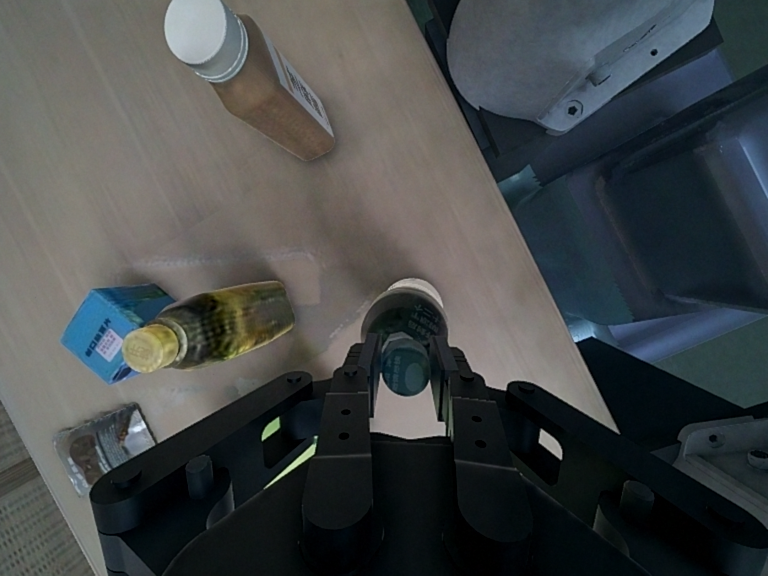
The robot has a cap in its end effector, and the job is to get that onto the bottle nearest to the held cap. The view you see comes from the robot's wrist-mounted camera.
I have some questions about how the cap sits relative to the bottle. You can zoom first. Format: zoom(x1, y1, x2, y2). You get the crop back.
zoom(360, 300, 460, 400)
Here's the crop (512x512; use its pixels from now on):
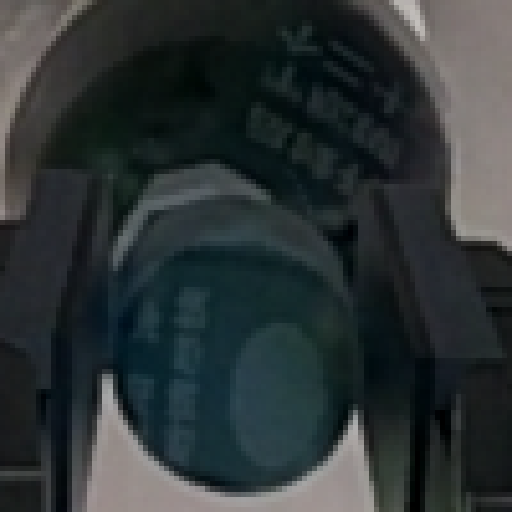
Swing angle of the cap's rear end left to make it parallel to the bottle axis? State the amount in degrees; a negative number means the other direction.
5.9
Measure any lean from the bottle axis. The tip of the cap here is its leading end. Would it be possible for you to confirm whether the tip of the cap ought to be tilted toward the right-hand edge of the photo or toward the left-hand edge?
It ought to be tilted toward the right-hand edge.
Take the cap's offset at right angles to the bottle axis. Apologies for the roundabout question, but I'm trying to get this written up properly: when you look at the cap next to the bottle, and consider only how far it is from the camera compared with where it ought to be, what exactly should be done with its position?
Move it farther from the camera
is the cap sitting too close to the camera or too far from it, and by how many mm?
too close to the camera, 5.7 mm
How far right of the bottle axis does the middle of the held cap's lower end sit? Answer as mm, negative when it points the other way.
4.7
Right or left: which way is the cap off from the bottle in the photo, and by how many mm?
Right, 4.7 mm
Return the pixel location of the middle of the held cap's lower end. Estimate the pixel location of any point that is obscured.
[230, 314]
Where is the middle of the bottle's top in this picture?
[195, 270]
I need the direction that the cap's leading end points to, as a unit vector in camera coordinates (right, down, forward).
[0.04, -0.13, 0.99]
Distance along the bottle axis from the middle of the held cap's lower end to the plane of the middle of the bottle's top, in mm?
28.1 mm
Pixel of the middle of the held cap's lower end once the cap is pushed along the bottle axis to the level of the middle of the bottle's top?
[247, 235]
